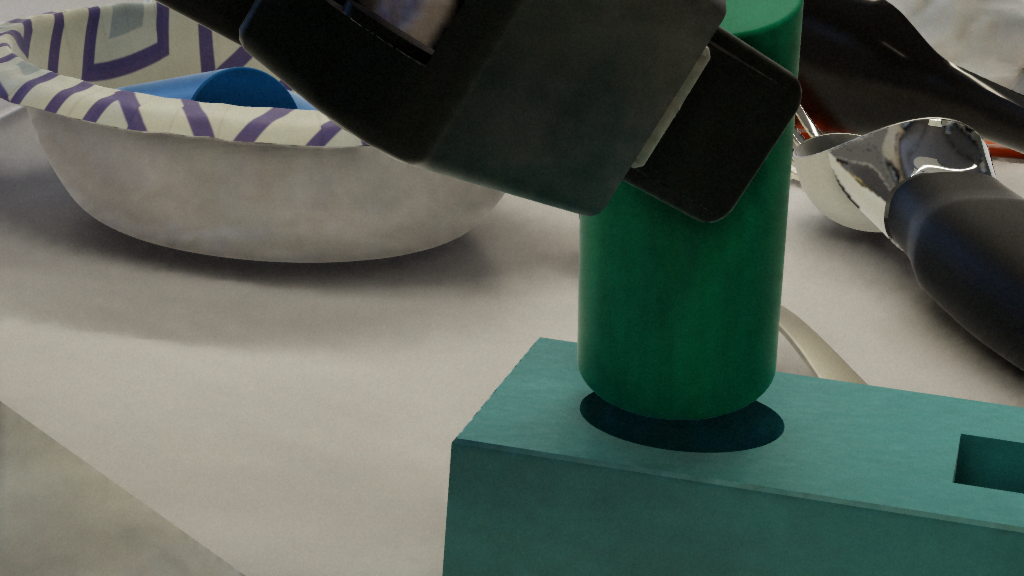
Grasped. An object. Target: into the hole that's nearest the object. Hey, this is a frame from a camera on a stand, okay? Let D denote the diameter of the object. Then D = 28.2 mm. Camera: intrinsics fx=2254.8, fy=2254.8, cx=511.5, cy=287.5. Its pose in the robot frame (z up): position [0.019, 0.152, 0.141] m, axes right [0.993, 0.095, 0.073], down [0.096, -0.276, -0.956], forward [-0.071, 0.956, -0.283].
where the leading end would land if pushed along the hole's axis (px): (671, 408)
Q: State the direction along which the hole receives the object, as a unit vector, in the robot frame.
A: [0.00, 0.00, -1.00]
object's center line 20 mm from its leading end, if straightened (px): (689, 228)
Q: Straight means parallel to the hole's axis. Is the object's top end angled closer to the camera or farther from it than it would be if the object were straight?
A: It's angled closer to the camera.
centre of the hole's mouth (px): (681, 415)
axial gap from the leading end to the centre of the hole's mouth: 6.8 mm
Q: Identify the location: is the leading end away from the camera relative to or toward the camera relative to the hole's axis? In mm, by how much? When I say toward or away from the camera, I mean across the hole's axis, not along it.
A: away, 2.5 mm
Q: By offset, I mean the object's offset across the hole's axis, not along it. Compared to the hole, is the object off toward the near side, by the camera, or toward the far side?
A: Toward the far side, 2.5 mm.
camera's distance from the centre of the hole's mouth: 32.2 cm
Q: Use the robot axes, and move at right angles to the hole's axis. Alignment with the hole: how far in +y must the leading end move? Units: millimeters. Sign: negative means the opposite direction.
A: -2.5
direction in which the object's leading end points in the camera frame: [0.00, 0.84, 0.54]
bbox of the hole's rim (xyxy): [579, 382, 784, 452]
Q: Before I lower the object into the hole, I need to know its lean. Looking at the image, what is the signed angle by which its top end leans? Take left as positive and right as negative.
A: 2°
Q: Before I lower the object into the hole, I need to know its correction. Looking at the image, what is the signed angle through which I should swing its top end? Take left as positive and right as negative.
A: -2°
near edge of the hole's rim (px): (678, 451)
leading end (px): (676, 363)
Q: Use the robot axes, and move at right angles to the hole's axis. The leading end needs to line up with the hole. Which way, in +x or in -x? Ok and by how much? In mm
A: +x, 1.5 mm
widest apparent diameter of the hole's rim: 205 px
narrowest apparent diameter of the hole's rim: 68 px
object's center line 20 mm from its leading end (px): (681, 244)
